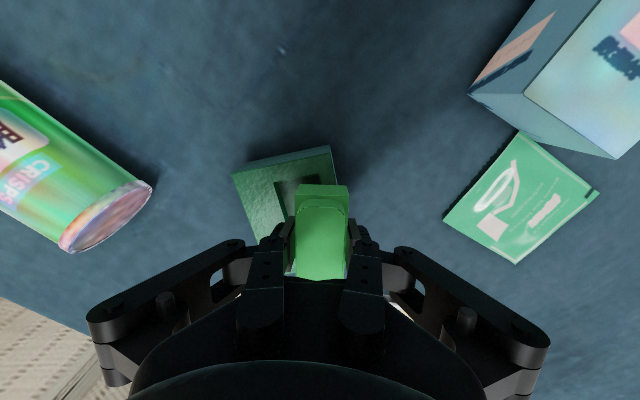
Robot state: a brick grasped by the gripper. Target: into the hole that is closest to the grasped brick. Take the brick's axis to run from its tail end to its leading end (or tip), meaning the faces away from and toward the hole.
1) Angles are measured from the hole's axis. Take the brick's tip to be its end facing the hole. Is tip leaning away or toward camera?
away
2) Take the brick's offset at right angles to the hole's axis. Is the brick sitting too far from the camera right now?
No
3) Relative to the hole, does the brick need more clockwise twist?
No.
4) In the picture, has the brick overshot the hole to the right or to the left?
It has overshot to the right.
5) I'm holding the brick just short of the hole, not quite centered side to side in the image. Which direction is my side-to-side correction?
Leftward.
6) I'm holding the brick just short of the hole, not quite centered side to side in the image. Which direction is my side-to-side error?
Rightward.
